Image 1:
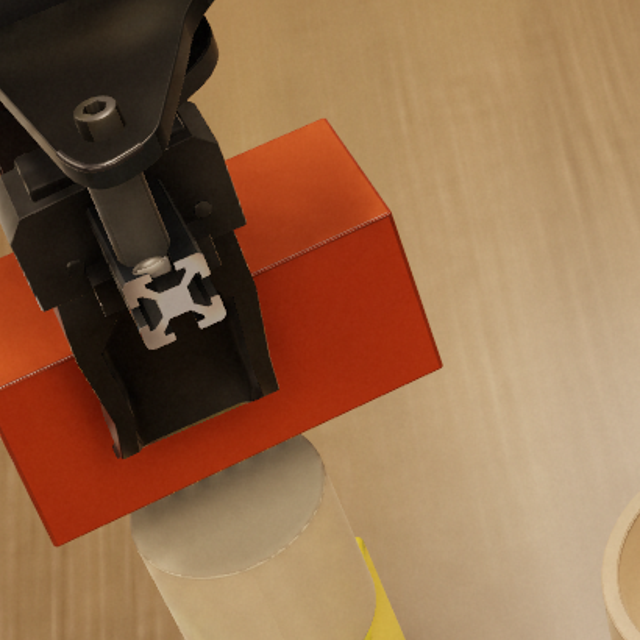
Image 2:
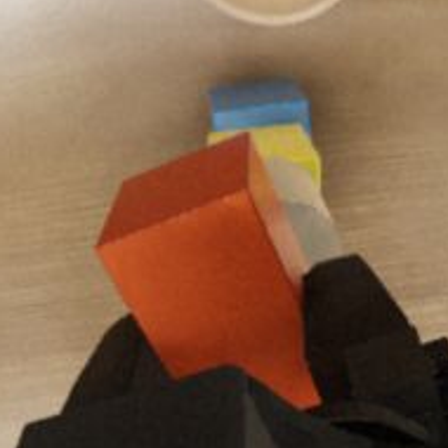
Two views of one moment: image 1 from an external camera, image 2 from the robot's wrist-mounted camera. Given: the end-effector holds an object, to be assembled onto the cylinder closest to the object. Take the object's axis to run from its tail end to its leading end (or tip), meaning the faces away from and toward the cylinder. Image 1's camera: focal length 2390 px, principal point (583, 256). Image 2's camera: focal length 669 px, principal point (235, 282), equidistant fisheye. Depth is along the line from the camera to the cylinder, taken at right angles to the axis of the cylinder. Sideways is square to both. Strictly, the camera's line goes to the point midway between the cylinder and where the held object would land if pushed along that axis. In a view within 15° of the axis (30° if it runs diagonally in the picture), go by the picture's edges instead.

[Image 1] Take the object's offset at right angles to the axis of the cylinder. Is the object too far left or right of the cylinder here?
right
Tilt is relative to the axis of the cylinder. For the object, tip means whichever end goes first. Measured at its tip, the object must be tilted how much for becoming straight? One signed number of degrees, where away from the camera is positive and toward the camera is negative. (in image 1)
+5°
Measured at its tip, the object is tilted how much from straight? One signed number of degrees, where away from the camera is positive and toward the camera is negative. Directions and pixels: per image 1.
-5°
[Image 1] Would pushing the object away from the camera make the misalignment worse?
Yes
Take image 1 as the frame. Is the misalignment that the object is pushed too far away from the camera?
Yes
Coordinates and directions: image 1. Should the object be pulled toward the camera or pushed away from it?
pulled
